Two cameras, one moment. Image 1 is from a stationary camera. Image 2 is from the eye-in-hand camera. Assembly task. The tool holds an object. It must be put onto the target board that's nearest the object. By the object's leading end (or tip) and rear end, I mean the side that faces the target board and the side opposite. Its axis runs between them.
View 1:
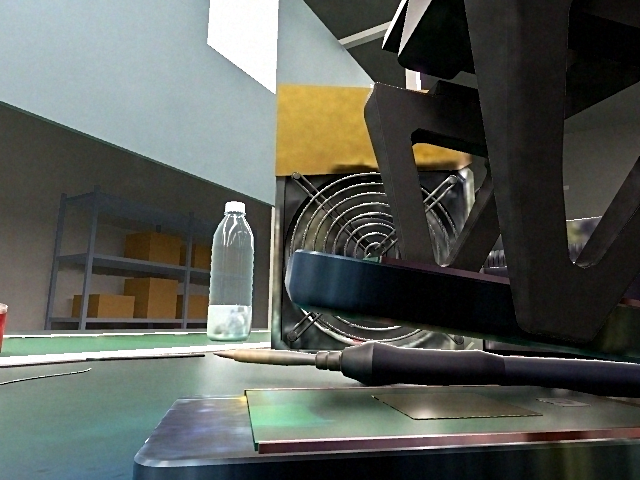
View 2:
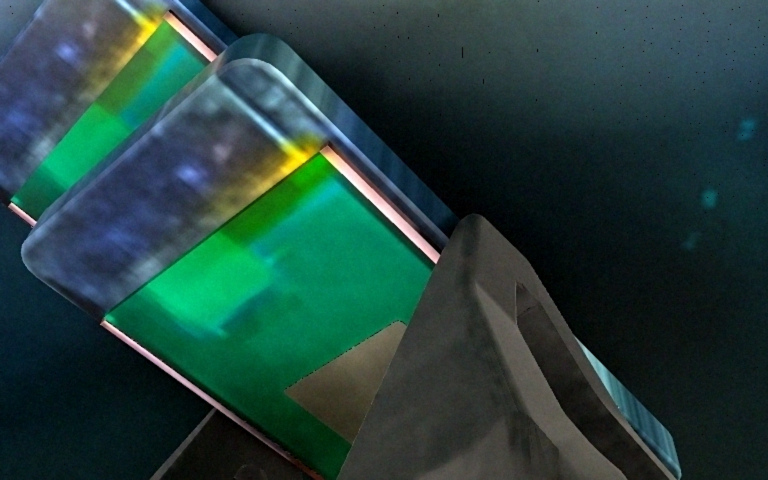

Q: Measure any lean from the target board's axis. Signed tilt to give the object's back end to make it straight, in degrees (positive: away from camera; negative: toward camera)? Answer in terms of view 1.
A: +3°
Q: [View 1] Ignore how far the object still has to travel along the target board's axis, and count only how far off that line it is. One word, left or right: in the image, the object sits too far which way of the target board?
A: right
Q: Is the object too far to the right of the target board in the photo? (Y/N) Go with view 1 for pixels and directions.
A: Y
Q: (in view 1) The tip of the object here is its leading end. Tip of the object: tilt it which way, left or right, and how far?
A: 10° to the right
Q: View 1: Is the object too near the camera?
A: No
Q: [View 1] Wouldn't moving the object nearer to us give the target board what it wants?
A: Yes
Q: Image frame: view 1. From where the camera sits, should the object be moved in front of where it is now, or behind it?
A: in front
